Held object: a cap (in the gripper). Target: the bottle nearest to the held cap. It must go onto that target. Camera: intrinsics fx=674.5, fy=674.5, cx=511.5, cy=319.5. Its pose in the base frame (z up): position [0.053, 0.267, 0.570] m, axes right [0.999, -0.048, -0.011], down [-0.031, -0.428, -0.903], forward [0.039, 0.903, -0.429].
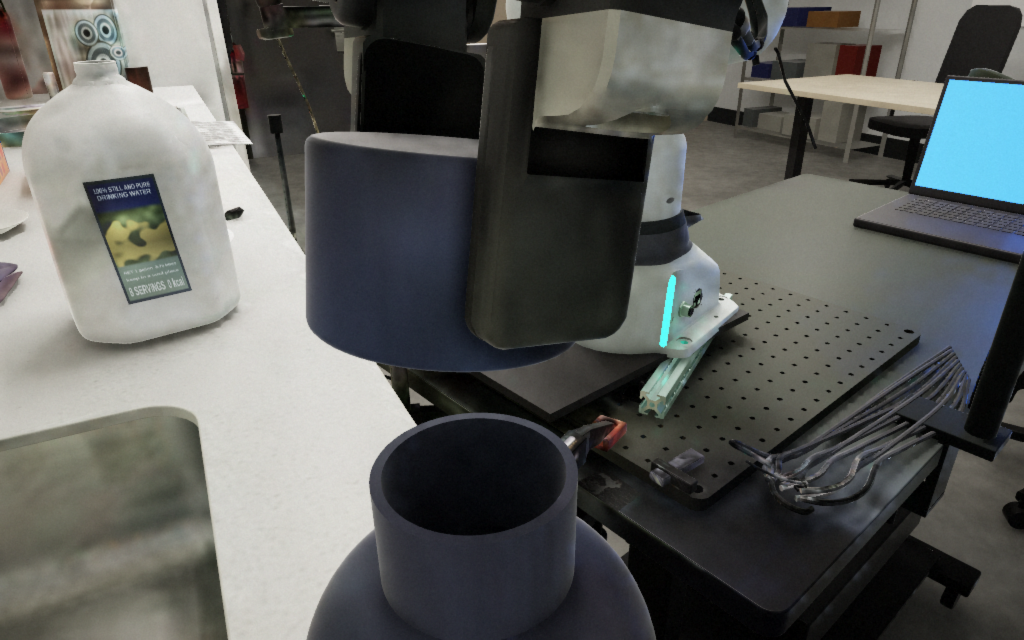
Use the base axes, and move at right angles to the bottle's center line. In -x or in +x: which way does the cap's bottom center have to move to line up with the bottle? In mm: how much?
+x, 3.5 mm

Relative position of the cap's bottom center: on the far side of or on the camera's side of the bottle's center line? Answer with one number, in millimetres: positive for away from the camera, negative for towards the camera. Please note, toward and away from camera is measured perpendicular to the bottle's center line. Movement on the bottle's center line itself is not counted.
0.8

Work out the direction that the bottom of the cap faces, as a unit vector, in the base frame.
[-0.10, -0.13, -0.99]

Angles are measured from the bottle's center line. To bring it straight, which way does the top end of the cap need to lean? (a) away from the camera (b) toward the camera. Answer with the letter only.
b

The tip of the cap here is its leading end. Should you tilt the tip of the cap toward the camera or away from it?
away

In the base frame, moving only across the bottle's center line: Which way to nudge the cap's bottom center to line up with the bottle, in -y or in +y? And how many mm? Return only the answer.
-y, 0.6 mm

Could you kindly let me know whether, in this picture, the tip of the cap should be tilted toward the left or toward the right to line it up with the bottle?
The tip should be tilted toward the right.

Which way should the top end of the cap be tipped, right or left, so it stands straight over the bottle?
It should be tipped left.

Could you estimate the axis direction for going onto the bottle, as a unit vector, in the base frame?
[0.00, 0.00, -1.00]

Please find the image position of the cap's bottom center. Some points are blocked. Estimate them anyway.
(445, 322)

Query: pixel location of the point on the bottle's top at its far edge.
(470, 412)

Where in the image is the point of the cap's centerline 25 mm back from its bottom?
(455, 161)

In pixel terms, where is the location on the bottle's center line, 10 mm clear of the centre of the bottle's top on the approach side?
(472, 421)

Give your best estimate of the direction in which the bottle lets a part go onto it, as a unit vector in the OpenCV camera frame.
[0.01, 0.90, 0.43]

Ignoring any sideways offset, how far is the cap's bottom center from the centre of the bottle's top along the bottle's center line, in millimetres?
28.4 mm

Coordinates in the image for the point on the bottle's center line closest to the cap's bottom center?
(467, 323)

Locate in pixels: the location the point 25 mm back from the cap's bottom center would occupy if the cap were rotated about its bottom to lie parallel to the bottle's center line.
(436, 164)

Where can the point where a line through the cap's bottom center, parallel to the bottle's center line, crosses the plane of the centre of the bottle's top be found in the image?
(454, 468)
